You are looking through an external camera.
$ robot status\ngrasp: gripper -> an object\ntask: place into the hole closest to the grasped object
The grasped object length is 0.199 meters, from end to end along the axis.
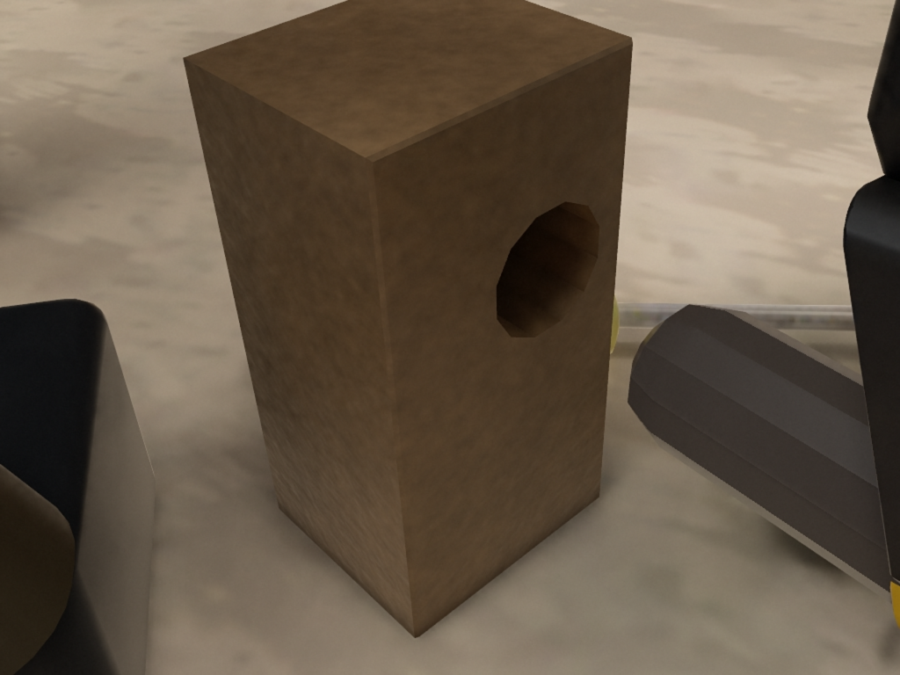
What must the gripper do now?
Move the object 3 mm toward the top of the picture and 2 mm toward the viewer. Then guide it straight in.

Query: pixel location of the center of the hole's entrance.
(549, 271)

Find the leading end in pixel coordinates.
(654, 352)

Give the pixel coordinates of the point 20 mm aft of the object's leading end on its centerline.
(763, 416)

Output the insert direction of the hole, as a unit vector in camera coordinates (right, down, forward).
[-0.67, -0.44, 0.60]

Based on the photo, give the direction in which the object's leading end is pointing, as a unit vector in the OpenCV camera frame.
[-0.67, -0.45, 0.59]

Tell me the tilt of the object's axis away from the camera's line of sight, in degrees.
64.0

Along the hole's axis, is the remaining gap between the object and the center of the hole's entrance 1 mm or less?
No

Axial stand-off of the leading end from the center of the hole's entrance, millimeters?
24 mm

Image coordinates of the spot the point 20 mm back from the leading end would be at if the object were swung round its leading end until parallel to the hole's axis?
(763, 415)

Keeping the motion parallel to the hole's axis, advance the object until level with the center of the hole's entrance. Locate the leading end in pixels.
(545, 289)
